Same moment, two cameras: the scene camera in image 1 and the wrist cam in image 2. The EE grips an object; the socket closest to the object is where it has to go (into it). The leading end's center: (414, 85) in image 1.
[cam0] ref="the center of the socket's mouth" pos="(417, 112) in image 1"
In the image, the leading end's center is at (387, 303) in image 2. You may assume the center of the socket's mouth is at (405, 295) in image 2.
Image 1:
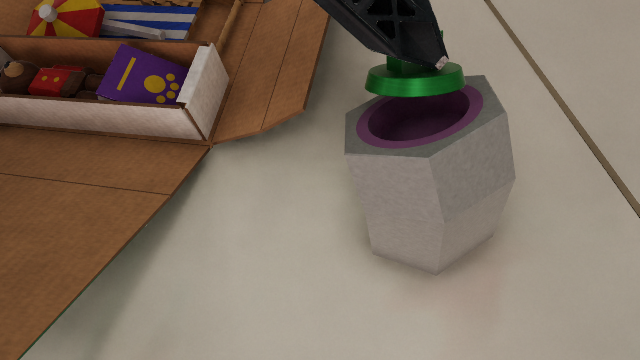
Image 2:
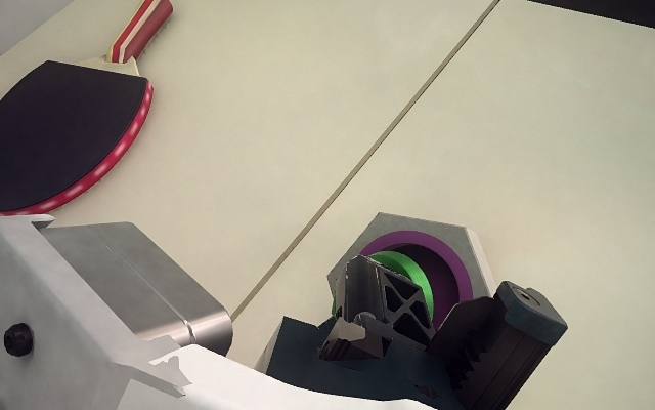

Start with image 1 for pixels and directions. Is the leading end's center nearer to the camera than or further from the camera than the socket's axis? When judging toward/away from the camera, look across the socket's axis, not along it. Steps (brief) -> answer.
Image 1: leading end at (414, 85), socket at (417, 112)
Image 2: leading end at (387, 303), socket at (405, 295)
Let g be the gap along the axis, d the offset away from image 1's camera, and s the offset to the right in image 1
s ≈ 1.5 mm
In image 1 it looks 11.1 mm out along the axis: 0.89 g + 0.46 d = 11.1
In image 2 it looks 2.4 mm across the axis (down is positive): 0.64 d - 0.77 s = 2.4
Solving: g = 9.6 mm, d = 5.6 mm
Answer: Further

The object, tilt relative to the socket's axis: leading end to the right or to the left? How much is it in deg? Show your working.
Leading end at (414, 85)
10 mm back along its center line: (414, 61)
If it were straight, that would be at (408, 64)
The difference has a component of 5.8 px to the right
At about 2.49 px/mm, that's 5.8 / 2.49 = 2.3 mm
Its back end leans asin(2.3 / 10) = 13° that way, so its leading end points to the left
Answer: 13° left

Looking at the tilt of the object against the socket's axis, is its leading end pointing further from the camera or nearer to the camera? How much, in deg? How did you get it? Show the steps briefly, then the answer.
If it were straight, the object would be seen about 65° from end-on
It's seen about 77° from end-on
Its back end leans 77 - 65 = 12° further from the camera, so its leading end points nearer to the camera
Answer: 12° nearer

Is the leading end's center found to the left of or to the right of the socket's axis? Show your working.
Leading end at (414, 85), socket at (417, 112)
Gap along the axis ≈ 9.7 mm
Pushed straight in, it lands at (419, 105)
Its miss has a component of 3.5 px to the right
Scale that way ≈ 2.4 px/mm
Offset = 3.5 / 2.4 = 1.5 mm
Answer: Right
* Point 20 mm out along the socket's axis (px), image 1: (406, 69)
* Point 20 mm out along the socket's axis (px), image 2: (391, 297)
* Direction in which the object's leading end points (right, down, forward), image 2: [0.67, 0.12, 0.74]
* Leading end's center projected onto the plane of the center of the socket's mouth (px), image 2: (394, 302)
